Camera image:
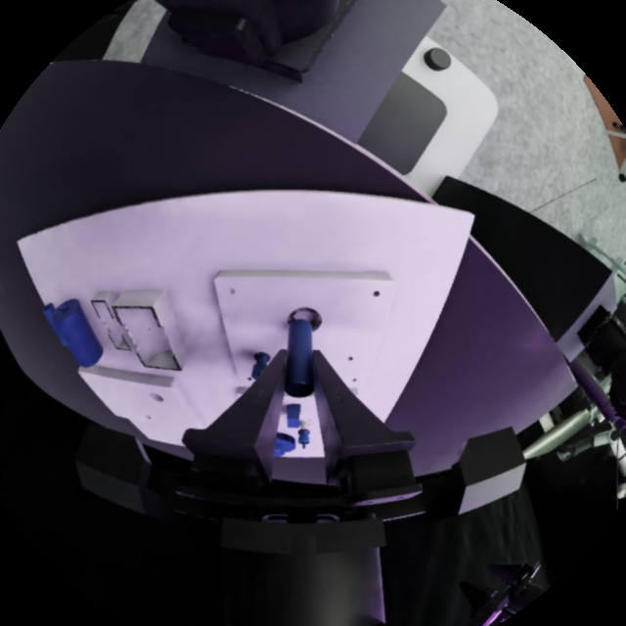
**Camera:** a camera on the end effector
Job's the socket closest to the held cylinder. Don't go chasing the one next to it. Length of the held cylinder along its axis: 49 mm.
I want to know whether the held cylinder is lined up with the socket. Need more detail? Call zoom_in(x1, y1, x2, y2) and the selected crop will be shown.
zoom_in(240, 300, 350, 410)
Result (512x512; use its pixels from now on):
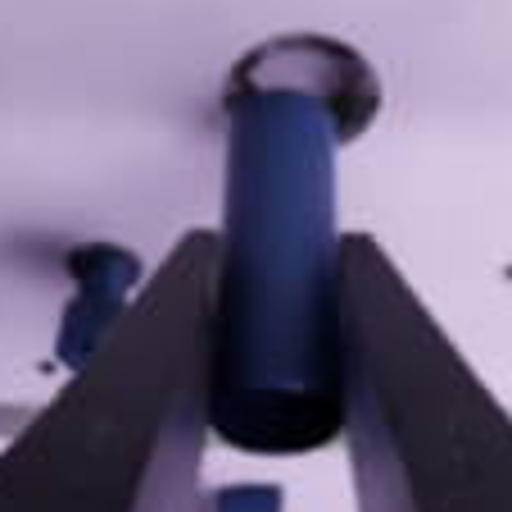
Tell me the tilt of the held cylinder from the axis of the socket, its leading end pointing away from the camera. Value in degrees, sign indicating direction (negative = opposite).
-1
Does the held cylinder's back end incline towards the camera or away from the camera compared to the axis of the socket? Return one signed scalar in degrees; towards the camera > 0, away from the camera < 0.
-1
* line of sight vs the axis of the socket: 41 degrees
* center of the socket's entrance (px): (301, 96)
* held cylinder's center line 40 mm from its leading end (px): (277, 359)
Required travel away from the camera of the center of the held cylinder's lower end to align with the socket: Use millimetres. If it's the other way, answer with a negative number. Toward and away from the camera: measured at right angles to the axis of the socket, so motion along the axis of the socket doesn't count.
-3
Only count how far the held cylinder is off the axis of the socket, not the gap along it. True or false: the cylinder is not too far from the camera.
False
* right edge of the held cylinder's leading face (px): (335, 127)
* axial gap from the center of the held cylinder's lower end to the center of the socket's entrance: 3 mm
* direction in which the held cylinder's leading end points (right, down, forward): [-0.03, -0.64, 0.77]
